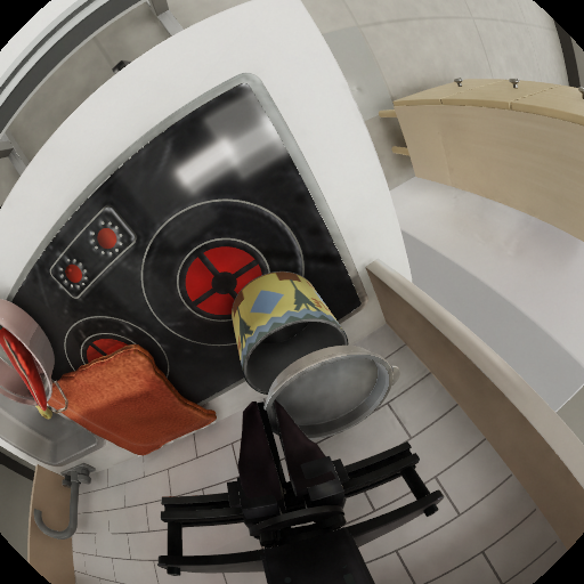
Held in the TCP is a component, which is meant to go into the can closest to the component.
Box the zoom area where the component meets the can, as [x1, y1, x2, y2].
[190, 220, 400, 430]
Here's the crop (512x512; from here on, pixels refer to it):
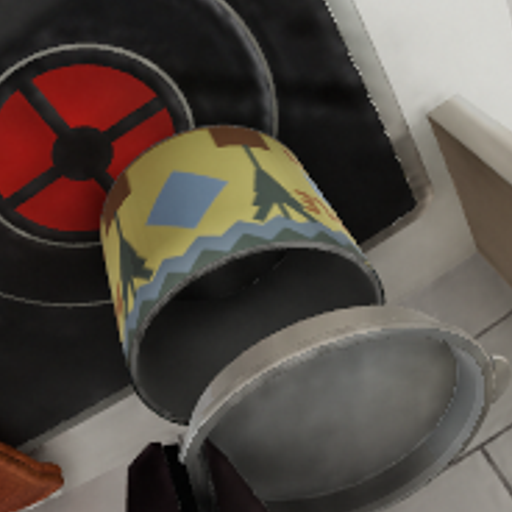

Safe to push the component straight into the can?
No. Tilt the component's rear end 2 degrees right and 5 degrees farther from the camera, pivoting on its leading end. Move the component 7.1 mm left and 3.7 mm farther from the camera. Then guide it straight in.

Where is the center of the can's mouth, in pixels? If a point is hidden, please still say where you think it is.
(262, 347)

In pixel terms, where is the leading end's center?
(330, 414)

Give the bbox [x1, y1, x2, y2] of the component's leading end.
[187, 304, 458, 495]

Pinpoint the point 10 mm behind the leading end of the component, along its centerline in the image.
(347, 451)

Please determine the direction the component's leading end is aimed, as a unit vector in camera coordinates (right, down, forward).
[-0.24, -0.47, 0.85]

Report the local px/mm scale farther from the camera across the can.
2.7

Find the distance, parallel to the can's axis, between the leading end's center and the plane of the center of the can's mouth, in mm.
26.3 mm

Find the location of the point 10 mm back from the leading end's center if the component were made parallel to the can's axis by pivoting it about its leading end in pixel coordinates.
(349, 452)

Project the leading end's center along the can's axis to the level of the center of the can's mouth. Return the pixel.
(286, 325)

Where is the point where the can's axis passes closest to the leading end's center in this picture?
(302, 436)
